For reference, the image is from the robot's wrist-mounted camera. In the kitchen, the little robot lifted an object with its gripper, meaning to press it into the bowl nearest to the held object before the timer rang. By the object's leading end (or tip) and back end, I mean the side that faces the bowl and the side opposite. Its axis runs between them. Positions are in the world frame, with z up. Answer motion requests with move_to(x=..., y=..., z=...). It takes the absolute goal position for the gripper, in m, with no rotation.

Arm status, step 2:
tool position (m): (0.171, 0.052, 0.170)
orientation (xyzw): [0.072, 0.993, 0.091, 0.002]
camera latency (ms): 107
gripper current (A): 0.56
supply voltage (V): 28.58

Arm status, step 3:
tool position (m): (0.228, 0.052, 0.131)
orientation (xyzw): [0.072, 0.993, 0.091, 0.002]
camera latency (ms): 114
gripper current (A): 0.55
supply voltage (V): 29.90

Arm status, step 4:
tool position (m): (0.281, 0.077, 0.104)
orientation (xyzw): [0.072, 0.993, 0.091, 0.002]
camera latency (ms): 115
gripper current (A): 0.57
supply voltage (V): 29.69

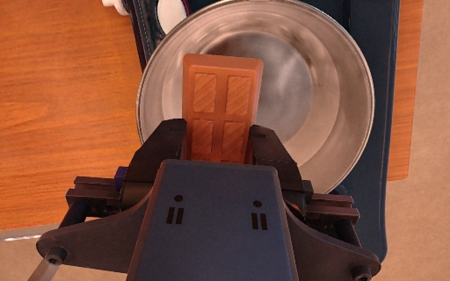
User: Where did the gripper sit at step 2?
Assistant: (0.171, 0.052, 0.170)
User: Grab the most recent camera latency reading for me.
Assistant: 115 ms
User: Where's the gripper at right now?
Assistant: (0.281, 0.077, 0.104)
